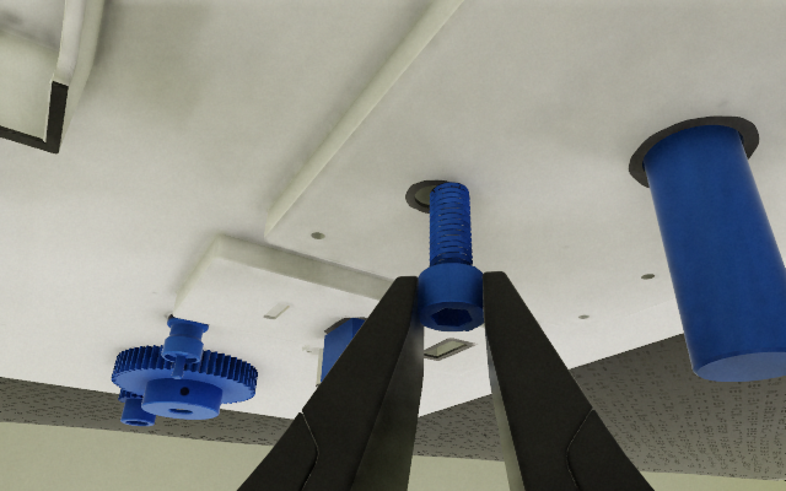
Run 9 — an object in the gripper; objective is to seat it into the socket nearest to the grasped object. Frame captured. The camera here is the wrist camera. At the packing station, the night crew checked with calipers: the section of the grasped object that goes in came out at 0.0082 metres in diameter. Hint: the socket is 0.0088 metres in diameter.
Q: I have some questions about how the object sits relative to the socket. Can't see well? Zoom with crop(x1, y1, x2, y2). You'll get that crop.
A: crop(320, 140, 550, 370)
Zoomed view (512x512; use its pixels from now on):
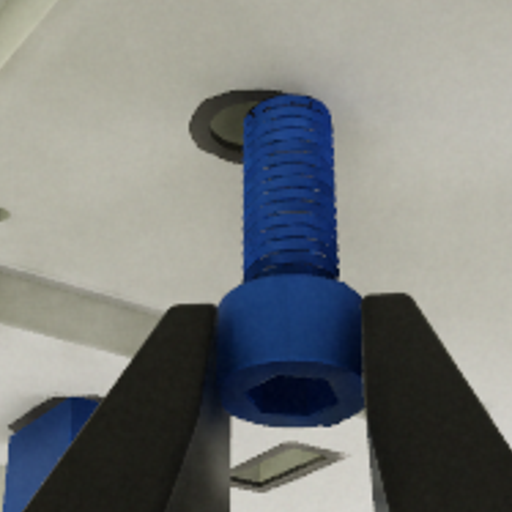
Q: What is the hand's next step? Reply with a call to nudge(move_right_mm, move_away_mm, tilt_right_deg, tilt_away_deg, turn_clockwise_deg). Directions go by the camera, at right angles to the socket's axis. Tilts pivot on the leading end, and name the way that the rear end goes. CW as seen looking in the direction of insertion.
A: nudge(-3.0, 2.0, 0, 4, 0)
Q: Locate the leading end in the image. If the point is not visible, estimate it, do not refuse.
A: [287, 121]
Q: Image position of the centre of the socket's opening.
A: [255, 128]
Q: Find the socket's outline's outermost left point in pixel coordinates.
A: [209, 129]
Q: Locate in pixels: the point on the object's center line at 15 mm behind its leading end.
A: [290, 258]
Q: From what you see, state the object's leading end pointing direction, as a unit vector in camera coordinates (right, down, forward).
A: [0.04, -0.84, 0.54]
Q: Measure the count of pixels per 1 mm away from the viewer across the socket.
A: 5.9
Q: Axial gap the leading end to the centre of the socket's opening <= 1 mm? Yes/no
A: yes
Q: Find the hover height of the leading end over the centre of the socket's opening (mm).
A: 1 mm
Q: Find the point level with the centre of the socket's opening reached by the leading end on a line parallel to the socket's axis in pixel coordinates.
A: [287, 115]
